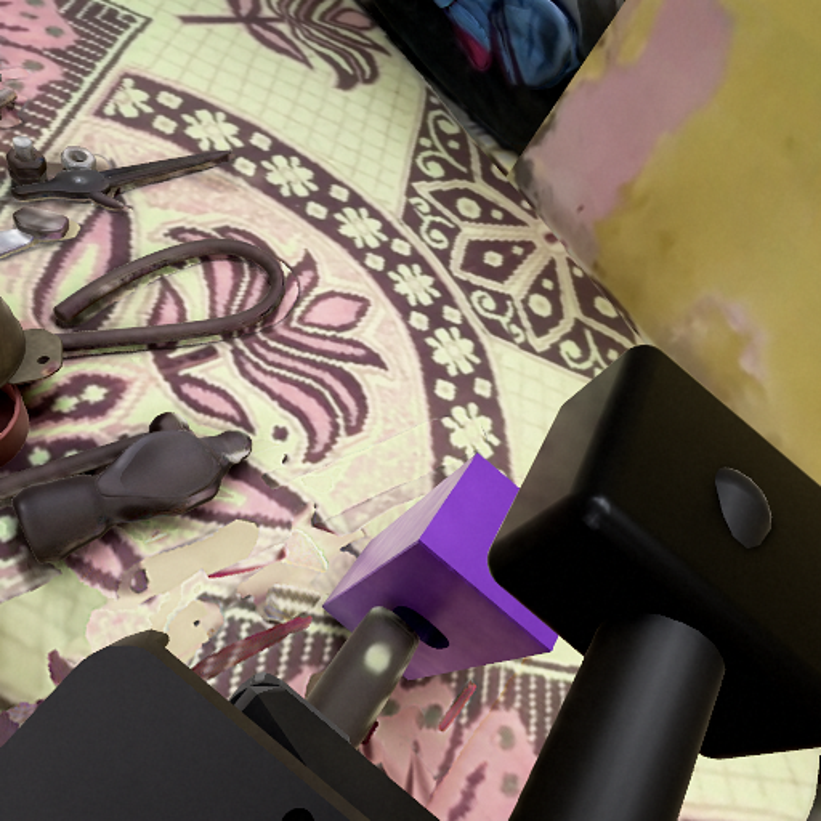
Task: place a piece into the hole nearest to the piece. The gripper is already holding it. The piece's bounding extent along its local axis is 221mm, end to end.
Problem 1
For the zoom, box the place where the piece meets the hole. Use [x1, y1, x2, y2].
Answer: [300, 520, 500, 720]
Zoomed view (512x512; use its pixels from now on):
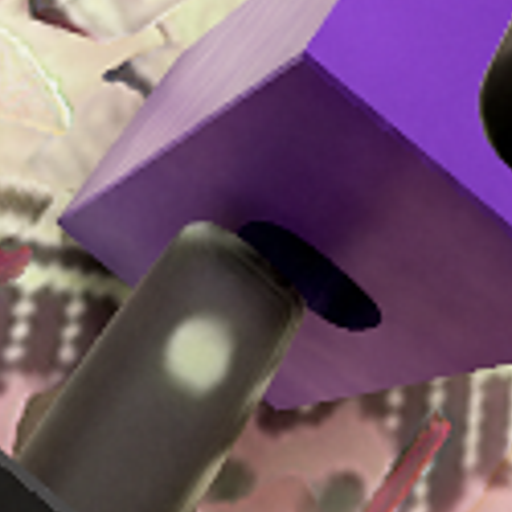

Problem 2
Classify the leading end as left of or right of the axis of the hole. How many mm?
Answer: left, 7.1 mm

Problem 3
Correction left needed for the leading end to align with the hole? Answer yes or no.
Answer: no

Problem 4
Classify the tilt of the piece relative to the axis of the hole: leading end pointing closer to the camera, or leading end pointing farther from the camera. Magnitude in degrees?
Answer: closer, 1°

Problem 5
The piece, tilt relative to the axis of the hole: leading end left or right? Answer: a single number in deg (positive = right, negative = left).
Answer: 0

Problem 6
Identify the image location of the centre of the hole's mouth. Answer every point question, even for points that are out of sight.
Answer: [307, 276]

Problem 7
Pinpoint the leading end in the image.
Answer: [246, 264]

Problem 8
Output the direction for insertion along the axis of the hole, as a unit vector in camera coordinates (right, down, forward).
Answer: [0.52, -0.61, 0.60]

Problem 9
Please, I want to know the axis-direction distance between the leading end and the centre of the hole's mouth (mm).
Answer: 3.2 mm

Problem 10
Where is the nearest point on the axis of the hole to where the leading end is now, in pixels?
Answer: [294, 298]

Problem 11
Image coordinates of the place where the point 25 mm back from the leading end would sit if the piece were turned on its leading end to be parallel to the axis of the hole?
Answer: [130, 447]

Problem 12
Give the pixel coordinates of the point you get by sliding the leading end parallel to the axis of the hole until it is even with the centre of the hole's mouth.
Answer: [260, 243]
